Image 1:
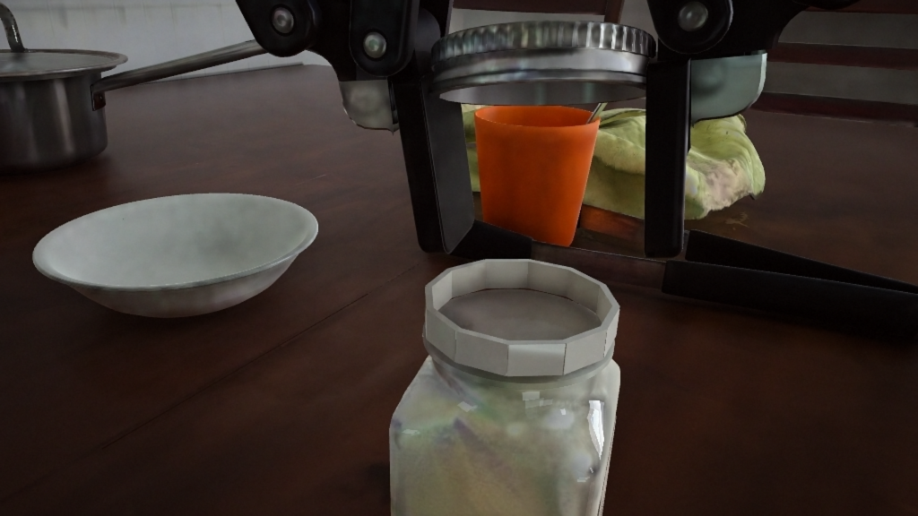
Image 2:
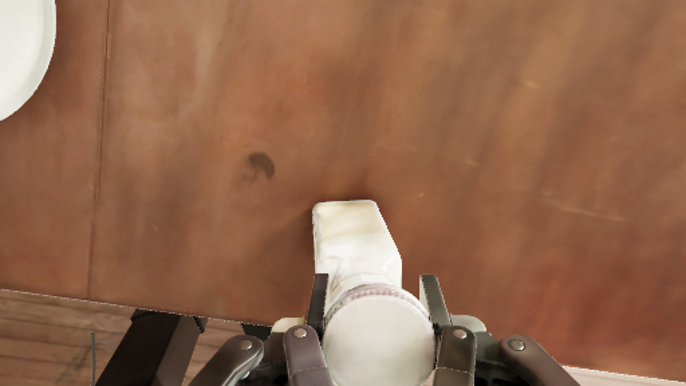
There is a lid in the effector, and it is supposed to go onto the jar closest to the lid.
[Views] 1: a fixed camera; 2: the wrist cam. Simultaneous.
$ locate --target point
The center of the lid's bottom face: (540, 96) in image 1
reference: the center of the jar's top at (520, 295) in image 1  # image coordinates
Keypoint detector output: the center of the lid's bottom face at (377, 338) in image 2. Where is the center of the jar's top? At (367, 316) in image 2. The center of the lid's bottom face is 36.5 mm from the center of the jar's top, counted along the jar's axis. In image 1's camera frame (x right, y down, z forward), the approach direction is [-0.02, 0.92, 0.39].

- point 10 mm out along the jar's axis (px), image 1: (523, 249)
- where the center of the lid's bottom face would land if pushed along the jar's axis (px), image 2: (364, 289)
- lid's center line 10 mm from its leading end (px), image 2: (378, 350)
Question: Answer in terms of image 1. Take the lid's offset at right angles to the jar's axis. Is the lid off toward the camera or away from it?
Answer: away
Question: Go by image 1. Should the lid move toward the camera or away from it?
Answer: toward
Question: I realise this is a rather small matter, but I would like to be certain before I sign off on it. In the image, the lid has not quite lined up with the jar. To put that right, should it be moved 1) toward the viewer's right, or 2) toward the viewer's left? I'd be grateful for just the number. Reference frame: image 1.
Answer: 2
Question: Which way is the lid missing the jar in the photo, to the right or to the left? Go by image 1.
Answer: It's missing it to the right.
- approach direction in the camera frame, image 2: [-0.09, -0.33, 0.94]
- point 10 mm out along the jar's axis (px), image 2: (370, 329)
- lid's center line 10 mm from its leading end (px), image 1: (541, 44)
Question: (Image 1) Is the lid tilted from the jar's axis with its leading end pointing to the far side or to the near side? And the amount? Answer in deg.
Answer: near side, 15 deg
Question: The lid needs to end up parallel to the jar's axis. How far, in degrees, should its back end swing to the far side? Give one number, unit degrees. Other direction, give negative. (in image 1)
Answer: -15
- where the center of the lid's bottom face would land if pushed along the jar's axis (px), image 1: (529, 266)
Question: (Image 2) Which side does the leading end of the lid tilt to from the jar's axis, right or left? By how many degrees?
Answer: right, 3 deg
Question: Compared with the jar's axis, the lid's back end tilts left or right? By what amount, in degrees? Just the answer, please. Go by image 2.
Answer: left, 3 deg
